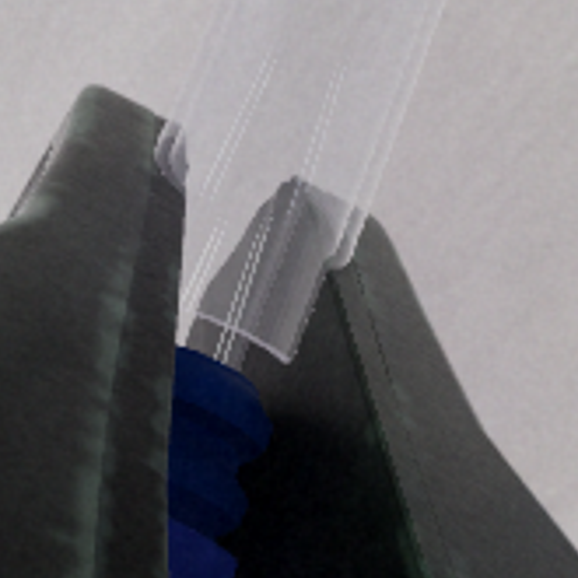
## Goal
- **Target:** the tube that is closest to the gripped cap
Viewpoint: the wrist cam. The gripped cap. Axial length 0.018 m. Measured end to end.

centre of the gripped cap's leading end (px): [190, 374]
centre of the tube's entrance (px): [198, 341]
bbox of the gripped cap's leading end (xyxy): [98, 327, 283, 419]
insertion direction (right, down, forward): [0.35, -0.90, 0.26]
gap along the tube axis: 2.2 mm
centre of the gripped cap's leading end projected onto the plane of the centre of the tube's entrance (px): [205, 336]

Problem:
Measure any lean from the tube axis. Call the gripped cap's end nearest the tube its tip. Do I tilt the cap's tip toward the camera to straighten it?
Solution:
Yes.

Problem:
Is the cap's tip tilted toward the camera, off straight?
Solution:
No.

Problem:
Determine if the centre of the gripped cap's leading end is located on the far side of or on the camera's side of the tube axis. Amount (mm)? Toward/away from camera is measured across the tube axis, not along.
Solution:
camera's side, 1.7 mm

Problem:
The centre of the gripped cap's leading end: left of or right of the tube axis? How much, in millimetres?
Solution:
right, 0.3 mm
